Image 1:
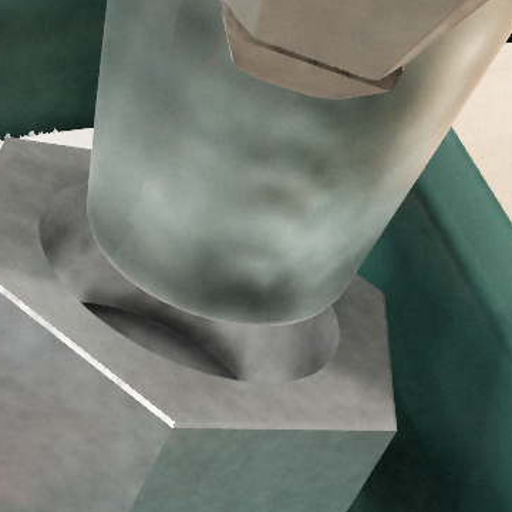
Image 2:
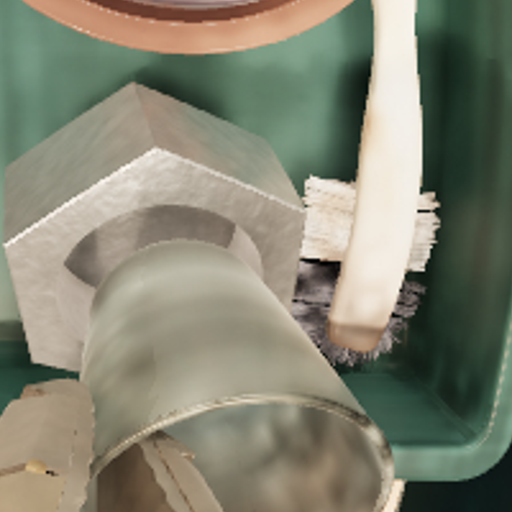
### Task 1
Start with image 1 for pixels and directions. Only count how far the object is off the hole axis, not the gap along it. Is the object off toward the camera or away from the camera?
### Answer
away from the camera
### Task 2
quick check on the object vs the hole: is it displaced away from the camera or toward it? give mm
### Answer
away from the camera, 6.2 mm
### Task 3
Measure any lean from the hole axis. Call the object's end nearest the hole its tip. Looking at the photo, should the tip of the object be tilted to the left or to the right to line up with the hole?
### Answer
To the left.
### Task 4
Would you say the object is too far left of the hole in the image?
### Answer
No
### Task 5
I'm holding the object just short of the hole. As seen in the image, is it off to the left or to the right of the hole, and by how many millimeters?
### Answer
To the right, 1.4 mm
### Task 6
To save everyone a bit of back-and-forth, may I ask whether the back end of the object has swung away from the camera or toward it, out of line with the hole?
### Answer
Toward
